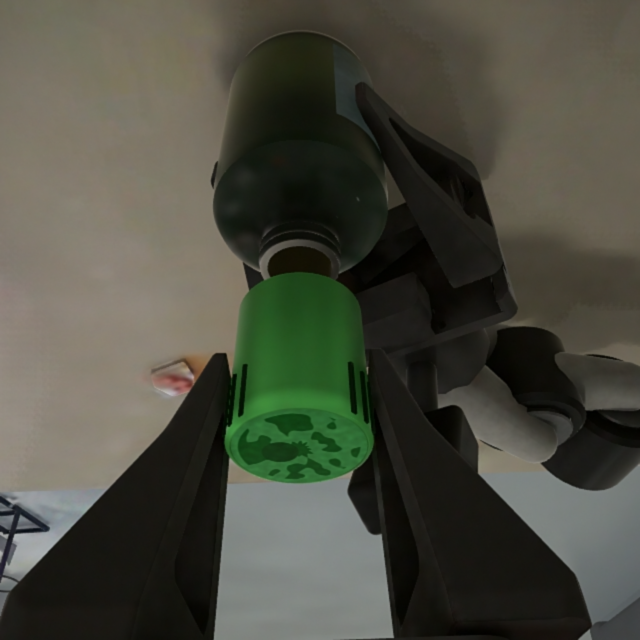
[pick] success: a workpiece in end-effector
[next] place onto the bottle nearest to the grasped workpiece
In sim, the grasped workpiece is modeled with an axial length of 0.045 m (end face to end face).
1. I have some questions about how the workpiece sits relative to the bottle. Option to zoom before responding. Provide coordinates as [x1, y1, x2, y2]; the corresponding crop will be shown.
[130, 230, 470, 570]
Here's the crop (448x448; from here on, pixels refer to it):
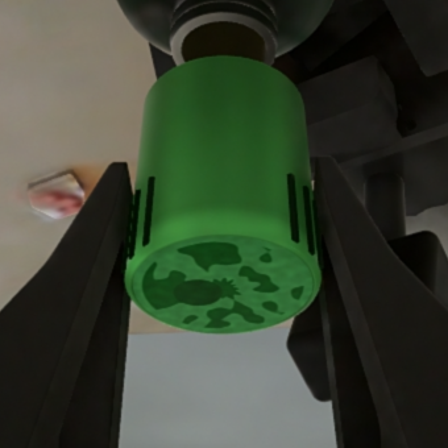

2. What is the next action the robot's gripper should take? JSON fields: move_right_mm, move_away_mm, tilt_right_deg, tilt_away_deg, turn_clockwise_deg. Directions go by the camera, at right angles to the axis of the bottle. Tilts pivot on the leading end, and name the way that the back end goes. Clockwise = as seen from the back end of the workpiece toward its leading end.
{"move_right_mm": -0.3, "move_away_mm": -2.0, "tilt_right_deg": 0, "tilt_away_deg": 5, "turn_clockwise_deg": 0}
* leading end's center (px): (224, 115)
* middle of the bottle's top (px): (223, 54)
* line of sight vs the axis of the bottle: 46°
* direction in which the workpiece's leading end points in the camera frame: [-0.02, -0.72, 0.70]
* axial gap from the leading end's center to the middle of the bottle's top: 17.4 mm
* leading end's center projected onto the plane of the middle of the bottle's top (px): (224, 59)
